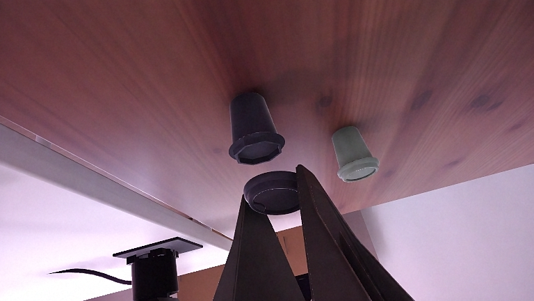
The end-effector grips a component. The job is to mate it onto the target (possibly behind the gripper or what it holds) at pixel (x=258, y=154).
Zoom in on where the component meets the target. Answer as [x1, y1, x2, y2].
[190, 70, 340, 220]
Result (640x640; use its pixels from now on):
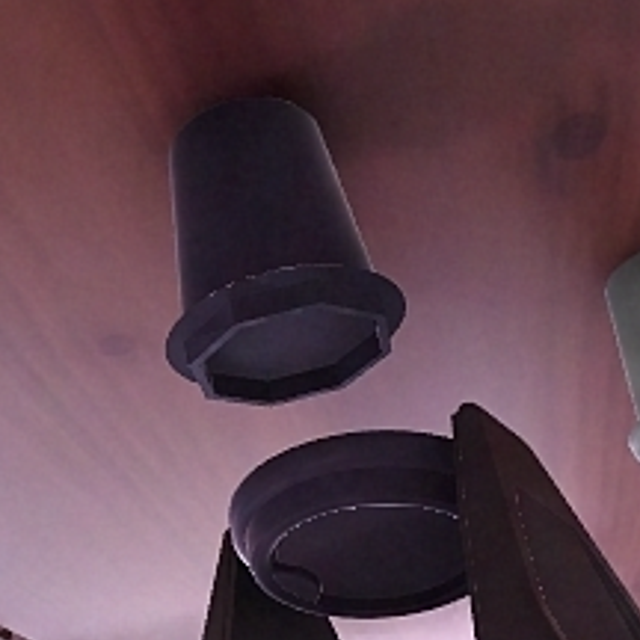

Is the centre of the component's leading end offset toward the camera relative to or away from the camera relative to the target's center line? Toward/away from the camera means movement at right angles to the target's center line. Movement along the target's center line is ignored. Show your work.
Leading end at x=373, y=511, target at x=292, y=359
Gap along the axis ≈ 29.5 mm
Pushed straight on, it lands at x=323, y=308
Its miss has a component of 41.7 px toward the camera
Scale that way ≈ 3.32 px/mm
Offset = 41.7 / 3.32 = 12.6 mm
So: toward

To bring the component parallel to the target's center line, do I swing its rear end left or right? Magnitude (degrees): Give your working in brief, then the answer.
Leading end at x=373, y=511
10 mm back along its center line: x=378, y=583
If it were straight, that would be at x=392, y=588
The difference has a component of 12.7 px left
At about 8.33 px/mm, that's 12.7 / 8.33 = 1.5 mm
Its rear end leans asin(1.5 / 10) = 9° that way, so its leading end points right
So: right, 9°

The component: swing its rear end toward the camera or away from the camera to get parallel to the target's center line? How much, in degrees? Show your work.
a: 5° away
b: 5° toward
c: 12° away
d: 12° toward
If it were straight, the component would be seen about 71° from end-on
It's seen about 59° from end-on
Its rear end leans 71 - 59 = 12° toward the camera, so its leading end points away from the camera
So: c

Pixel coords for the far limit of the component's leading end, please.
x=383, y=579

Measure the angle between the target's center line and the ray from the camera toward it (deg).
63°

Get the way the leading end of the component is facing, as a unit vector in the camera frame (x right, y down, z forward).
[-0.04, -0.78, 0.62]
